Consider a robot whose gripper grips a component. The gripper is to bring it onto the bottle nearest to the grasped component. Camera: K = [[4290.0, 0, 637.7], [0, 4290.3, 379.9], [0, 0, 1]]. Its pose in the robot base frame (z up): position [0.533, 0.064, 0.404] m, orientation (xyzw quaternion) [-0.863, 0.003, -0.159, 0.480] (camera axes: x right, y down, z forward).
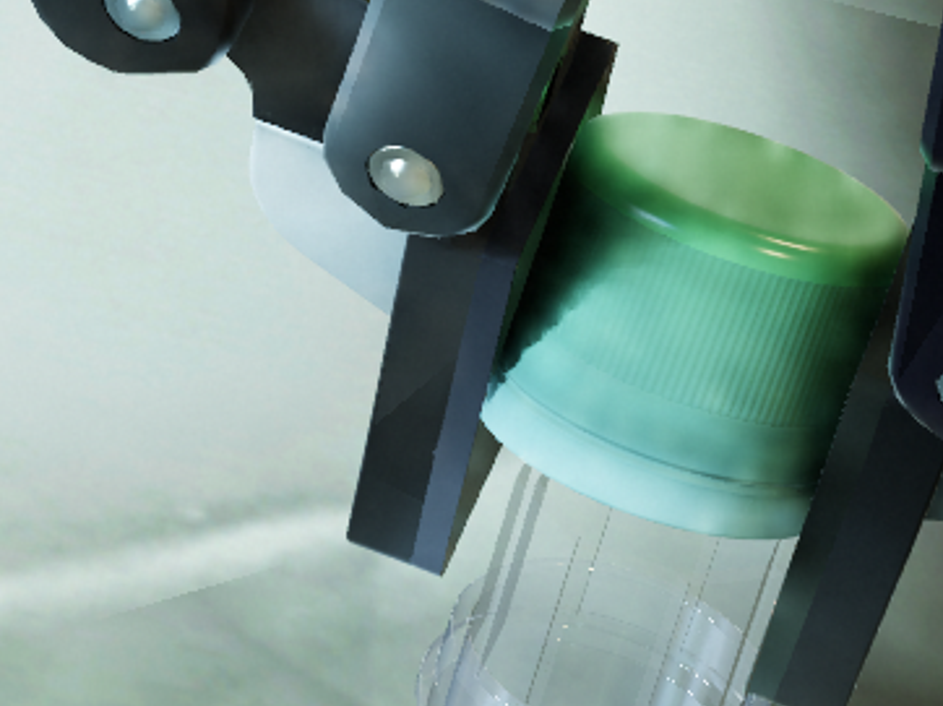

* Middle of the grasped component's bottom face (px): [652, 453]
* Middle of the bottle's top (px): [664, 498]
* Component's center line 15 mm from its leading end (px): [722, 254]
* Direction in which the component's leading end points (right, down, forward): [-0.31, 0.89, 0.33]
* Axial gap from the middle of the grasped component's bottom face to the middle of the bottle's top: 3 mm
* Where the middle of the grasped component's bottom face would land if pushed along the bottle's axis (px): [642, 483]
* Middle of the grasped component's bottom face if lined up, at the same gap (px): [674, 467]
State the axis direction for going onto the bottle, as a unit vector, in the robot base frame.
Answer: [0.00, 0.00, -1.00]
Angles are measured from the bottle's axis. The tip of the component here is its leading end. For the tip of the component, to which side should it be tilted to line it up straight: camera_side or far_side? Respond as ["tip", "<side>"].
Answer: ["tip", "far_side"]
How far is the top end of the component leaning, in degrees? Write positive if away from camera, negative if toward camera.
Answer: +10°
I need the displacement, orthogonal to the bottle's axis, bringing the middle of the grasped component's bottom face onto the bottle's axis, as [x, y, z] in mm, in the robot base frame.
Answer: [1.3, -1.4, 0.0]
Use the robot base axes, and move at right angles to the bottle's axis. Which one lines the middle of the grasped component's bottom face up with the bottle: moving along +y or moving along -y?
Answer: -y
